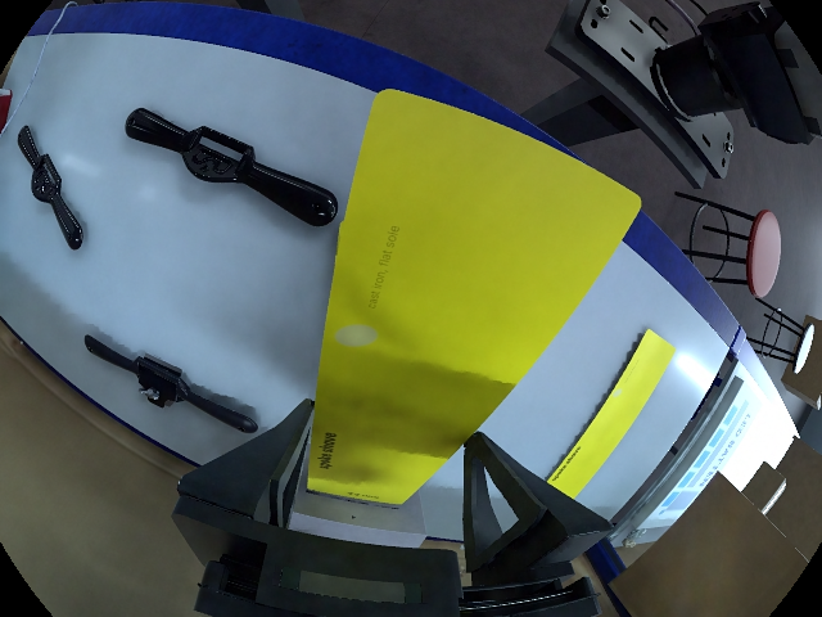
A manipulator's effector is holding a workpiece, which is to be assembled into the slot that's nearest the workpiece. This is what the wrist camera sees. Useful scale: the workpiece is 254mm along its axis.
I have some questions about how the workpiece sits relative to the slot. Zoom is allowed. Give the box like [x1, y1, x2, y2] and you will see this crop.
[200, 210, 570, 580]
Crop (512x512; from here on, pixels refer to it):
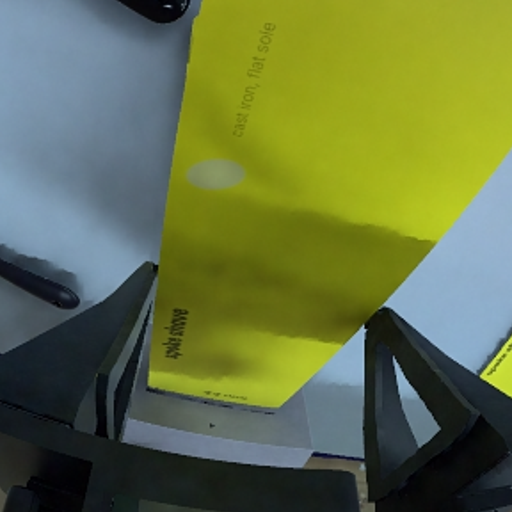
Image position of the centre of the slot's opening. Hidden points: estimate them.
(212, 403)
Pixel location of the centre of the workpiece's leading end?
(213, 398)
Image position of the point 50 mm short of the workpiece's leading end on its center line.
(229, 372)
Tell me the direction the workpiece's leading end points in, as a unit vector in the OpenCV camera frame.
[-0.29, 0.73, 0.62]
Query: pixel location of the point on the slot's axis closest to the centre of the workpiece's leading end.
(214, 399)
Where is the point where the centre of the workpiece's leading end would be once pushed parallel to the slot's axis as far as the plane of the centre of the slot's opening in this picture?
(212, 402)
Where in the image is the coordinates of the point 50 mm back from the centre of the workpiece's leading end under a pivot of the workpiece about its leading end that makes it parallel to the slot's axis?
(237, 339)
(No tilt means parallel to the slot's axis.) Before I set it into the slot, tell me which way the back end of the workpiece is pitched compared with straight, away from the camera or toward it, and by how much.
Toward the camera by 24.3°
